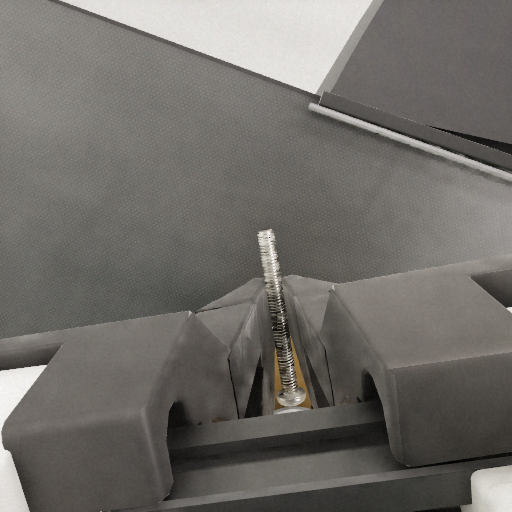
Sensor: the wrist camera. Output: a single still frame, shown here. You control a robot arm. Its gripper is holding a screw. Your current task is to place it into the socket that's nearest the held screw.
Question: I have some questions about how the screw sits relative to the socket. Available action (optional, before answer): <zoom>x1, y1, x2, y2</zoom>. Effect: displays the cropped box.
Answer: <zoom>190, 250, 390, 450</zoom>
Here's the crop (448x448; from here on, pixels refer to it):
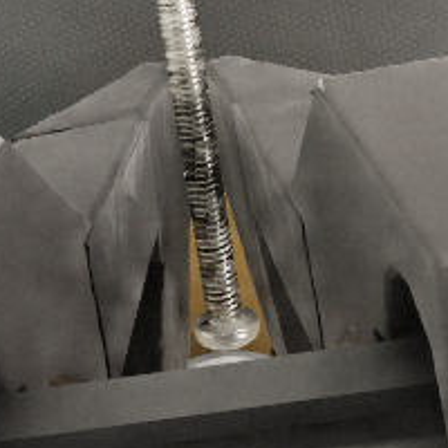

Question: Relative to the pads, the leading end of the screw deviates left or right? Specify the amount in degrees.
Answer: 0°

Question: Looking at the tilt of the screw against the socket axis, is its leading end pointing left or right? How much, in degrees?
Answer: Right, 4°

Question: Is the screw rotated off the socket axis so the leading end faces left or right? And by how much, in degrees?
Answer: Right, 4°

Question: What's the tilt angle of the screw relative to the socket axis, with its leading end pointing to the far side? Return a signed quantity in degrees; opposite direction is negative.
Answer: -5

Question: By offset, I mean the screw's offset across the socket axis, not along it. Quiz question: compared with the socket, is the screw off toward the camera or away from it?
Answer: Away from it

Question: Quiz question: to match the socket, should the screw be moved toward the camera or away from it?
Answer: Toward it

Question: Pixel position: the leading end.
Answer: x=229, y=342

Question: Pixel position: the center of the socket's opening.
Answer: x=230, y=386

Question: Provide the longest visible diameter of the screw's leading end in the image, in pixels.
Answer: 65 px

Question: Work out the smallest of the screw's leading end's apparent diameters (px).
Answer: 28 px

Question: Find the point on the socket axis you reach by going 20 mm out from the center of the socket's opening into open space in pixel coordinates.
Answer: x=216, y=206

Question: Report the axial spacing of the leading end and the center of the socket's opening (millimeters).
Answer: 2 mm

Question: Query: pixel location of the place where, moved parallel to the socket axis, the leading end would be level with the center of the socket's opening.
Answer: x=230, y=357

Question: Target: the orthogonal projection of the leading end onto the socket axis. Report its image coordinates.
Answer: x=229, y=370
